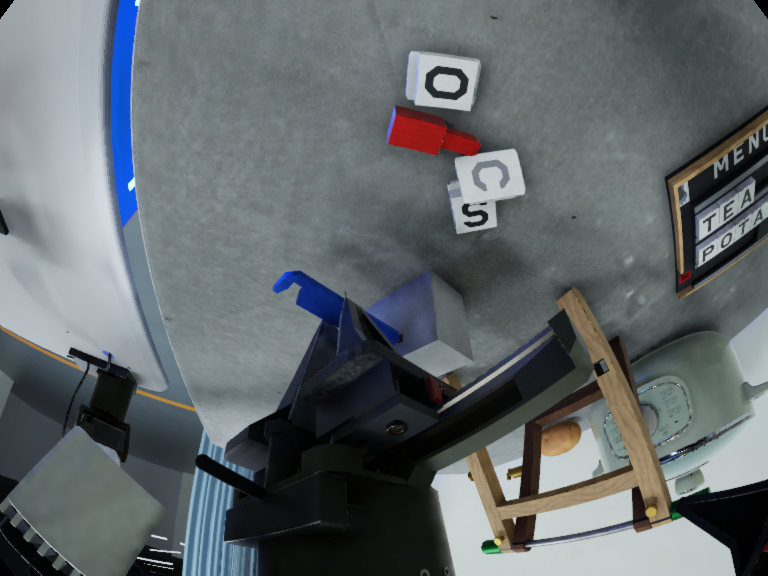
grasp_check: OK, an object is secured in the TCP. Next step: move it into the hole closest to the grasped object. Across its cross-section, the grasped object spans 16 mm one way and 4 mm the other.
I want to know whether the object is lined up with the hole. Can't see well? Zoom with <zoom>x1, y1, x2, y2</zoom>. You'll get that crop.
<zoom>310, 250, 460, 400</zoom>
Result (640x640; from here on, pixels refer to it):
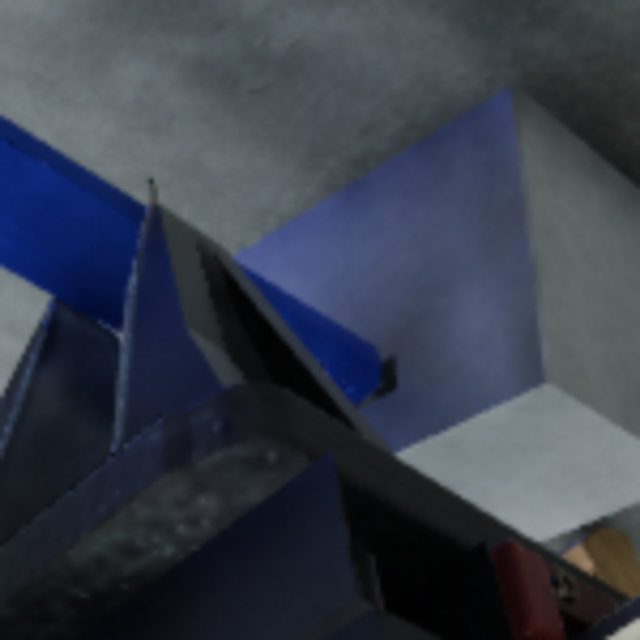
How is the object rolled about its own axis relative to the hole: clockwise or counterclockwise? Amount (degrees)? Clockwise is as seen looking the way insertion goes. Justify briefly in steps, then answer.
Across its leading end, its midline runs from (318, 421) to (385, 371)
Matched to the hole, that would run from (317, 413) to (387, 379)
So it's rolled about 12° counterclockwise
Final answer: 12° counterclockwise
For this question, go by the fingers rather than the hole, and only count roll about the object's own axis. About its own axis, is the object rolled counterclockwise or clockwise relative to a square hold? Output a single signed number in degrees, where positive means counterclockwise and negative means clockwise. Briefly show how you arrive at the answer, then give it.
Across its leading end, its midline runs from (318, 421) to (385, 371)
Square in the fingers, that would run from (318, 422) to (385, 370)
So it's rolled about 2° clockwise
Final answer: -2
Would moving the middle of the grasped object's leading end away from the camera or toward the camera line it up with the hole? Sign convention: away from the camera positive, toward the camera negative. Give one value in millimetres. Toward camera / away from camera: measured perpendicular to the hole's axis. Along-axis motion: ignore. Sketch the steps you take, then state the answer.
Leading end at (351, 396), hole at (349, 395)
Gap along the axis ≈ 2.6 mm
Pushed straight in, it lands at (364, 403)
Its miss has a component of 17.3 px toward the camera
Scale that way ≈ 4.49 px/mm
Offset = 17.3 / 4.49 = 3.9 mm
Final answer: 3.9
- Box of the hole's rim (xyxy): [304, 354, 396, 434]
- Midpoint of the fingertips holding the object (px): (139, 278)
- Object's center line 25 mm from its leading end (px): (219, 321)
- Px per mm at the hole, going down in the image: 7.0
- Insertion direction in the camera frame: [0.70, 0.48, 0.54]
